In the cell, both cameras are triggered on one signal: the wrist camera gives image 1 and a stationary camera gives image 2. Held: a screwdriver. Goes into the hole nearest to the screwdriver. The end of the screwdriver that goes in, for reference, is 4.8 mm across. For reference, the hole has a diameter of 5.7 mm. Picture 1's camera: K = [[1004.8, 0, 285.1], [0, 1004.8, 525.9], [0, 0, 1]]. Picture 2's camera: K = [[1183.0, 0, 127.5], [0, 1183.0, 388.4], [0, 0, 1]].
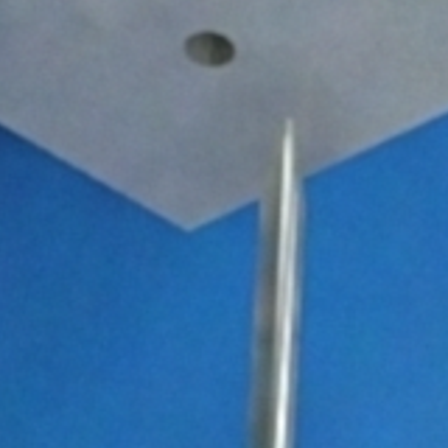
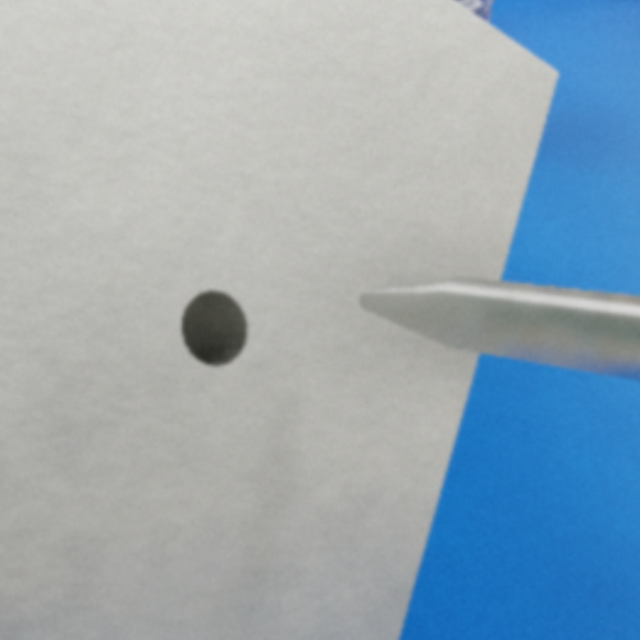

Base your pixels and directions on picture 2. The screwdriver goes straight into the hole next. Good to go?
Not yet. Swing the screwdriver's rear end 12° up in the image and 3° closer to the camera, pivoting on its leading end. Move the screwdriver 9.0 mm closer to the camera. Then slide it straight in.
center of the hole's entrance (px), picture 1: (209, 49)
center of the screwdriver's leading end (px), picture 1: (287, 121)
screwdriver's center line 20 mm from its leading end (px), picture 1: (276, 303)
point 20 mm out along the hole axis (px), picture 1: (198, 215)
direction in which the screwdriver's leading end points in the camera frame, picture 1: [0.06, -1.00, 0.03]
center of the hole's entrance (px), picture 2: (215, 328)
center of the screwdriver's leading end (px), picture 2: (366, 299)
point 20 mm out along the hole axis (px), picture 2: (386, 300)
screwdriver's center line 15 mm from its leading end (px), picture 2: (530, 322)
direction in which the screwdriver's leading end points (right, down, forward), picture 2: [-0.51, -0.16, 0.85]
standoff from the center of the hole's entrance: 6.8 mm
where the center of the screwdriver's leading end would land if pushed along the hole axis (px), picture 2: (311, 308)
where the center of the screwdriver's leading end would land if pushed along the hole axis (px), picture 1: (289, 67)
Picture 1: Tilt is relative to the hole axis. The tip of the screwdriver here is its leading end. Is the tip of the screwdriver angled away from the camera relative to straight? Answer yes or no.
no
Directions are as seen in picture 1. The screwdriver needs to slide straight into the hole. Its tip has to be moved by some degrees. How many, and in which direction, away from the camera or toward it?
12 degrees, away from the camera.
